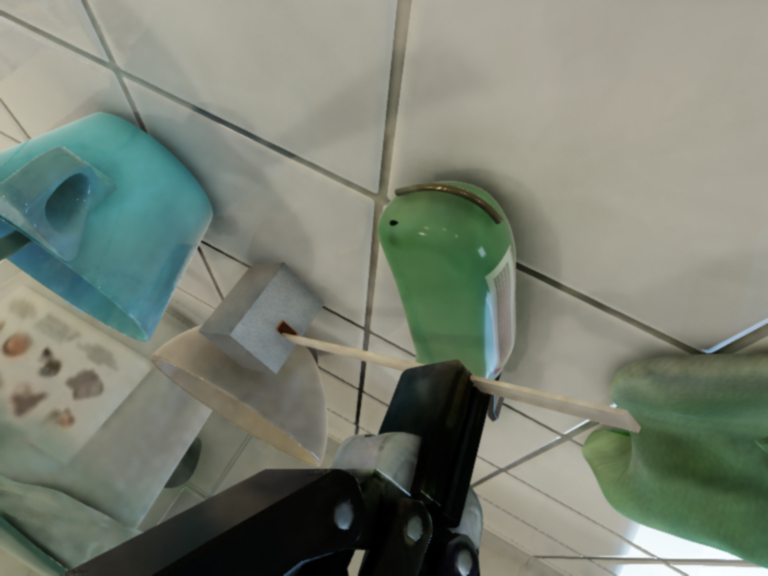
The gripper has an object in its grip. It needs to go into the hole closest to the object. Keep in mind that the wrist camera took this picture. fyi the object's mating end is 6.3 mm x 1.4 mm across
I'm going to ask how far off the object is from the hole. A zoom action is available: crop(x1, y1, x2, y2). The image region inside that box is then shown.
crop(240, 270, 340, 370)
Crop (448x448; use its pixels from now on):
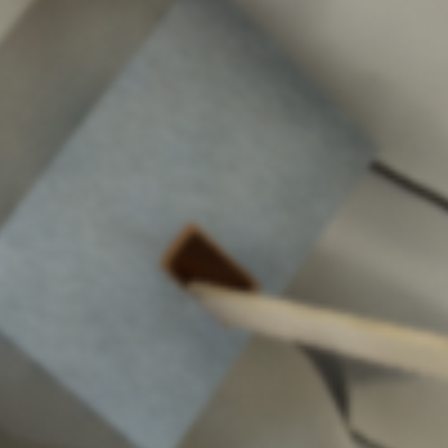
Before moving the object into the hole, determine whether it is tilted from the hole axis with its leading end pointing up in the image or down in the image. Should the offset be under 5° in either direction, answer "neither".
neither
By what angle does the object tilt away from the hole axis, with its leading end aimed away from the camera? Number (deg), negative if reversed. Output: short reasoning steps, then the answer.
If it were straight, the object would be seen about 31° from end-on
It's seen about 22° from end-on
Its tail end leans 31 - 22 = 9° towards the camera, so its leading end points away from the camera
Answer: 9
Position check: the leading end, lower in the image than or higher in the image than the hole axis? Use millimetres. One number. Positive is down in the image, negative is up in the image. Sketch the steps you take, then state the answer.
Leading end at x=209, y=302, hole at x=211, y=276
Gap along the axis ≈ 0.5 mm
Pushed straight in, it lands at x=207, y=302
Its miss has a component of 26.5 px down in the image
Scale that way ≈ 9.17 px/mm
Offset = 26.5 / 9.17 = 2.9 mm
Answer: 2.9
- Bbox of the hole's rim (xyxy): [165, 228, 254, 323]
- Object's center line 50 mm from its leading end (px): x=413, y=351
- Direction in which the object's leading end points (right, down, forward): [-0.53, -0.01, 0.85]
